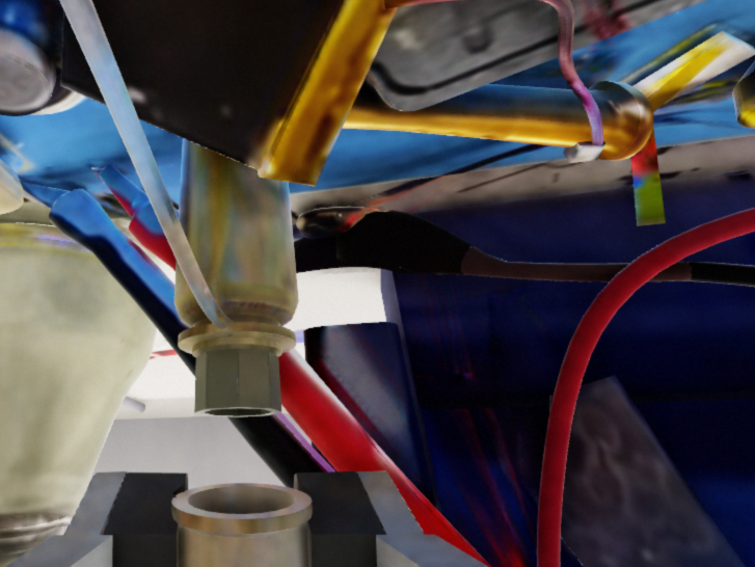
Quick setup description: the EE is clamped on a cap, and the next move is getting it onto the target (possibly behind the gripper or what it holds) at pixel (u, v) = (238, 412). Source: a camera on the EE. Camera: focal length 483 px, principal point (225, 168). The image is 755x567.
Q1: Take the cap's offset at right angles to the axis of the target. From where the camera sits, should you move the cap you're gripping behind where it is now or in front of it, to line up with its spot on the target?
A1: Behind
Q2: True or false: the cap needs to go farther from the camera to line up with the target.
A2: True
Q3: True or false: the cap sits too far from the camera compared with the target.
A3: False
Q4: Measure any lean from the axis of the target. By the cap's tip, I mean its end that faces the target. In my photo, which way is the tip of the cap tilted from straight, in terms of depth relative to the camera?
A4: Toward the camera
